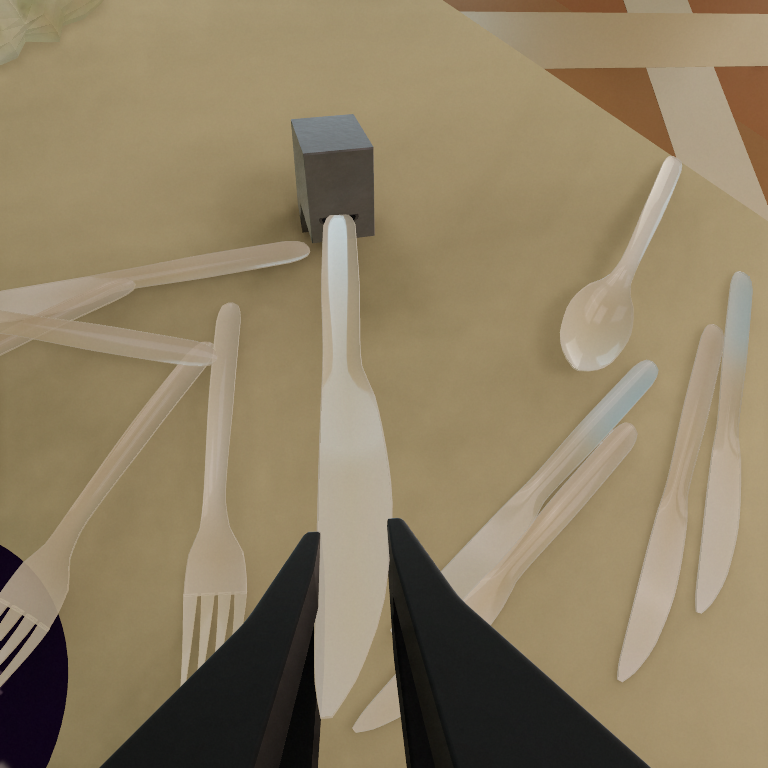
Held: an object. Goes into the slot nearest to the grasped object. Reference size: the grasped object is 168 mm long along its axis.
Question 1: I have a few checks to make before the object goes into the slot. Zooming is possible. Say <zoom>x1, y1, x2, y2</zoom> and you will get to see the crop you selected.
<zoom>300, 180, 400, 280</zoom>
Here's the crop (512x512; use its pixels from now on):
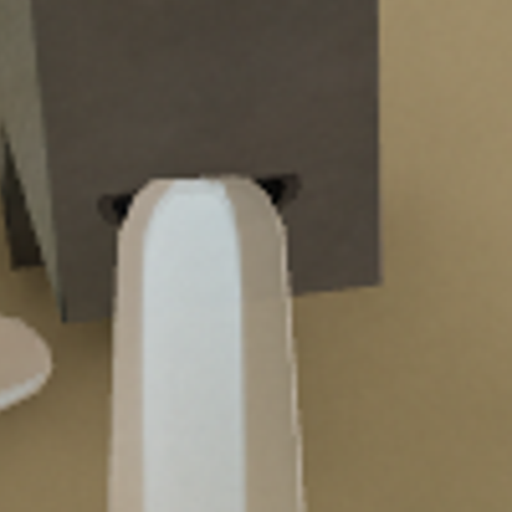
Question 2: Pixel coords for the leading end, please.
[200, 180]
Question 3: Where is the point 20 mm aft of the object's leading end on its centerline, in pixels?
[205, 316]
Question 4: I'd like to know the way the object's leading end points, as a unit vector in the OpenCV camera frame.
[-0.08, -0.69, 0.72]
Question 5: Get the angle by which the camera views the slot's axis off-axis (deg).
29
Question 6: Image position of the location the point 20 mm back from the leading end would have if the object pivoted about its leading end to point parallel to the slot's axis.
[253, 313]
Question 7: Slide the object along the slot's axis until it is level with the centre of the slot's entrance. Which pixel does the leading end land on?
[197, 173]
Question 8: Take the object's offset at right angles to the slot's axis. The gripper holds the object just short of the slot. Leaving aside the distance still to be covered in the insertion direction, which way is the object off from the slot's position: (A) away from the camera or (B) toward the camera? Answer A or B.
B
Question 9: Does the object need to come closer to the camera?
No.
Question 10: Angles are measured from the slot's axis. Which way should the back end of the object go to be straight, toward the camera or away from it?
Away from the camera, by 3°.
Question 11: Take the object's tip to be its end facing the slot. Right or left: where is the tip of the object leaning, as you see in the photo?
right
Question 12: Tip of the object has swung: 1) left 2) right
2
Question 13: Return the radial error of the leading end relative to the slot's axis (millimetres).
3.1
